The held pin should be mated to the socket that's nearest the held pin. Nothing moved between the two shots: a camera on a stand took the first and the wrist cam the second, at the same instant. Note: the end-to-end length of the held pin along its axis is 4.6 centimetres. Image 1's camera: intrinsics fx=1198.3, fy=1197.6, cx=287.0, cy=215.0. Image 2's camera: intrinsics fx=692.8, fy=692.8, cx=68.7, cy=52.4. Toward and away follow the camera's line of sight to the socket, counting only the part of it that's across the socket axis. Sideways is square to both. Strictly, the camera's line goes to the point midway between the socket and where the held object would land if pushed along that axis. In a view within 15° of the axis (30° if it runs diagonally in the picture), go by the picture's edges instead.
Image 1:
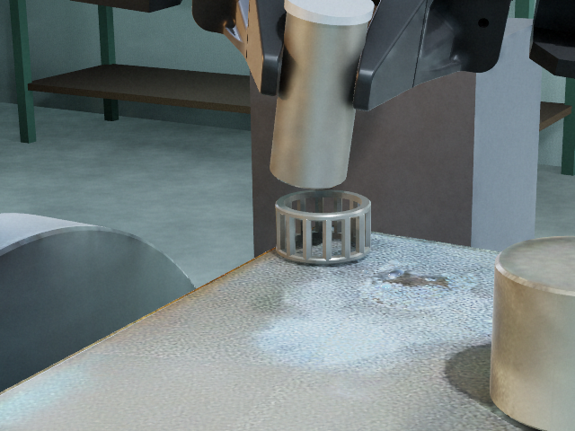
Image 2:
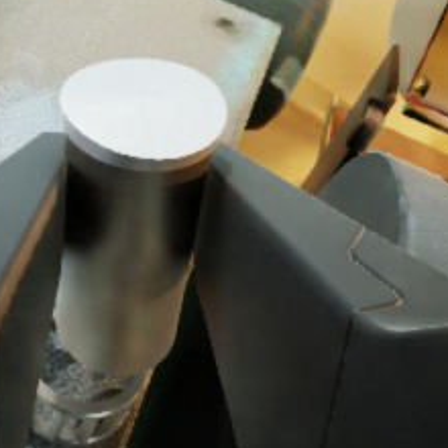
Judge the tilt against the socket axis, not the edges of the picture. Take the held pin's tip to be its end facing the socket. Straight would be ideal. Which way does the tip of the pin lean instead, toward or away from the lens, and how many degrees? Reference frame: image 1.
Away from the lens, 10°

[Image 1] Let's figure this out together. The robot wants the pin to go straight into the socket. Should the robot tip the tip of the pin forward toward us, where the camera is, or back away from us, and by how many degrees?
Forward toward us, 10 degrees.

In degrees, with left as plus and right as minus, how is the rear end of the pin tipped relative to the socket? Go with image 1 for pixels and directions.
-7°

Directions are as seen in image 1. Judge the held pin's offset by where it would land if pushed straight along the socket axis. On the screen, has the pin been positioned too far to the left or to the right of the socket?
It has been positioned too far to the left.

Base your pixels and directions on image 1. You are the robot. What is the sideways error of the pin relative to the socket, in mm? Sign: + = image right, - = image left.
-3.9 mm
